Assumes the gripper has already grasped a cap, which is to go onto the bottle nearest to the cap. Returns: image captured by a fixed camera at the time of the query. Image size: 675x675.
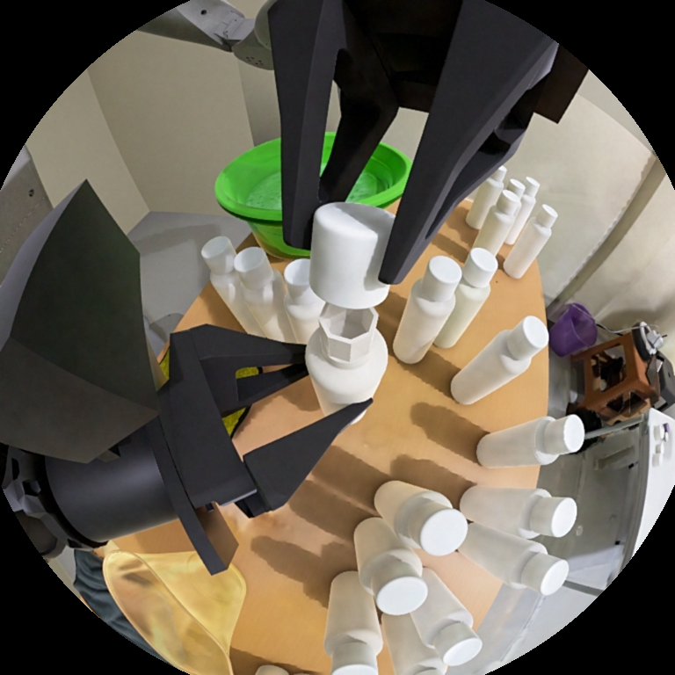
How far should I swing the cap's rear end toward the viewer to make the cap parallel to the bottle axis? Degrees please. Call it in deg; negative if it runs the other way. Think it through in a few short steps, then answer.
Lower end at [348, 283]
20 mm back along its center line: [359, 225]
If it were straight, that would be at [349, 233]
The difference has a component of 11.4 px away from the viewer
At about 2.26 px/mm, that's 11.4 / 2.26 = 5.0 mm
Its rear end leans asin(5.0 / 20) = 14° that way, so its lower end points toward the viewer
So: 14

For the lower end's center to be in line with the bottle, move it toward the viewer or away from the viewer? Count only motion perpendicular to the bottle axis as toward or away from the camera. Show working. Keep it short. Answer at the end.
Lower end at [348, 283], bottle at [348, 316]
Gap along the axis ≈ 9.4 mm
Pushed straight on, it lands at [348, 300]
Its miss has a component of 15.7 px away from the viewer
Scale that way ≈ 2.44 px/mm
Offset = 15.7 / 2.44 = 6.4 mm
So: Toward

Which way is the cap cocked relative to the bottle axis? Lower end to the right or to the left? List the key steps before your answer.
Lower end at [348, 283]
20 mm back along its center line: [359, 225]
If it were straight, that would be at [349, 233]
The difference has a component of 9.4 px to the right
At about 3.81 px/mm, that's 9.4 / 3.81 = 2.5 mm
Its rear end leans asin(2.5 / 20) = 7° that way, so its lower end points to the left
So: Left
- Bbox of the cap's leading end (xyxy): [308, 262, 387, 309]
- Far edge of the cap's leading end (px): [348, 262]
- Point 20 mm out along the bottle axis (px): [349, 276]
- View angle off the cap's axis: 55 degrees
